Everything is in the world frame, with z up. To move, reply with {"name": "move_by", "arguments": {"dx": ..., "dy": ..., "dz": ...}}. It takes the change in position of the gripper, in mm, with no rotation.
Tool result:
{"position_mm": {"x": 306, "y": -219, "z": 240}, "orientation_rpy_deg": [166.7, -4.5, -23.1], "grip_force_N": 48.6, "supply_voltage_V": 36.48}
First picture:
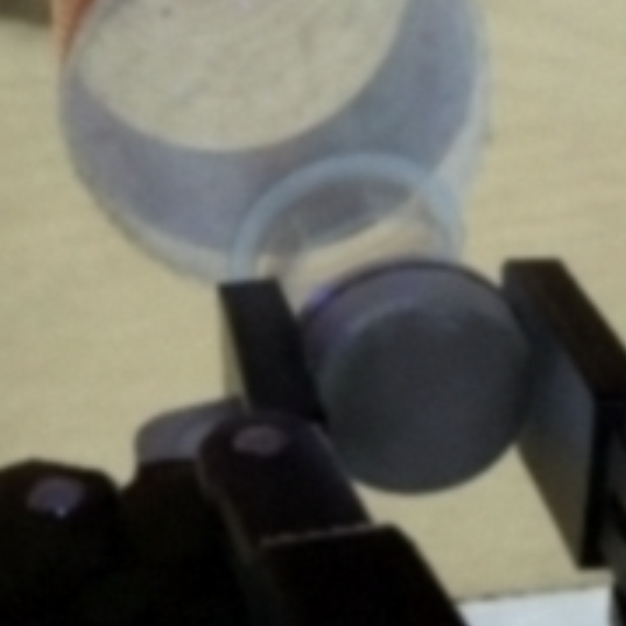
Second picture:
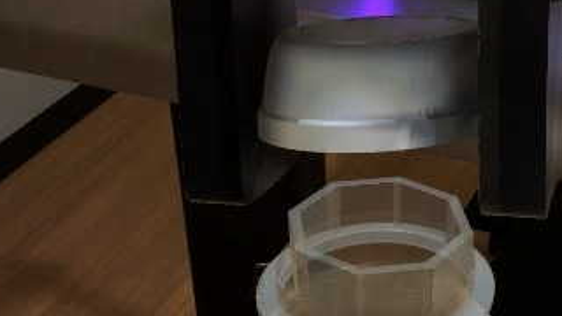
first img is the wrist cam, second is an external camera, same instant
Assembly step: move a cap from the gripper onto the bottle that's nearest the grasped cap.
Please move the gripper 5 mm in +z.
{"name": "move_by", "arguments": {"dx": 0, "dy": 0, "dz": 5}}
